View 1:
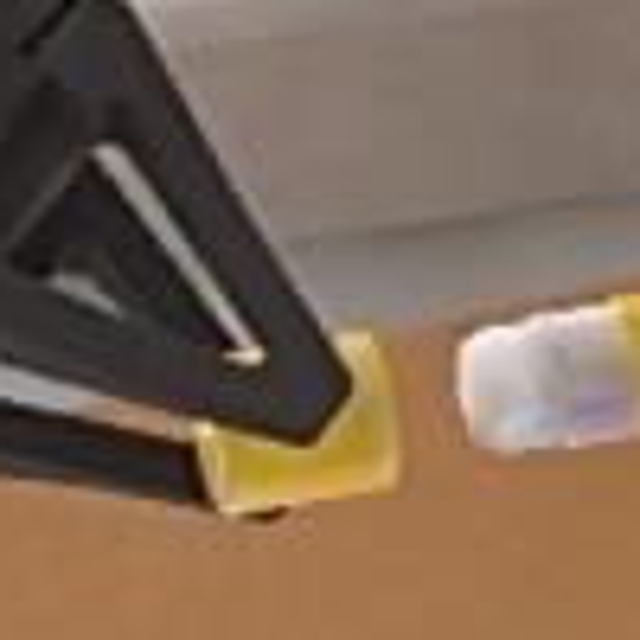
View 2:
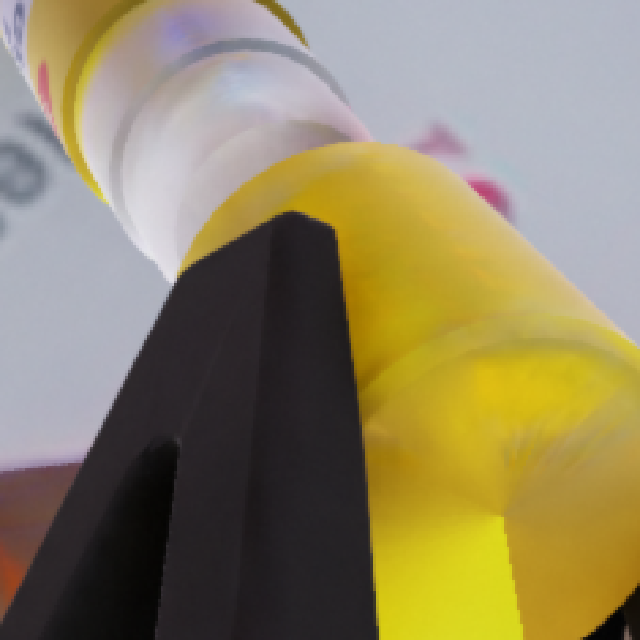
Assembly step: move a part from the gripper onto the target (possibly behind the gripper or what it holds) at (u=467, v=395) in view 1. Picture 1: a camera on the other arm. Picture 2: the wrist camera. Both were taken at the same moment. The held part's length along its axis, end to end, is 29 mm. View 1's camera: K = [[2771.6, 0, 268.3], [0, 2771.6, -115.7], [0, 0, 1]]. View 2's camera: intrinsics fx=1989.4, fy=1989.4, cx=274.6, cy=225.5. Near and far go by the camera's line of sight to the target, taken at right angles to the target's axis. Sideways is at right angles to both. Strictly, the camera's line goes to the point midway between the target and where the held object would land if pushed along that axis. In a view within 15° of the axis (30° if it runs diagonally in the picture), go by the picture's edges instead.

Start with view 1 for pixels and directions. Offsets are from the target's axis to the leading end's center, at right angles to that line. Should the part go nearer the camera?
No

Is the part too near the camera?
Yes
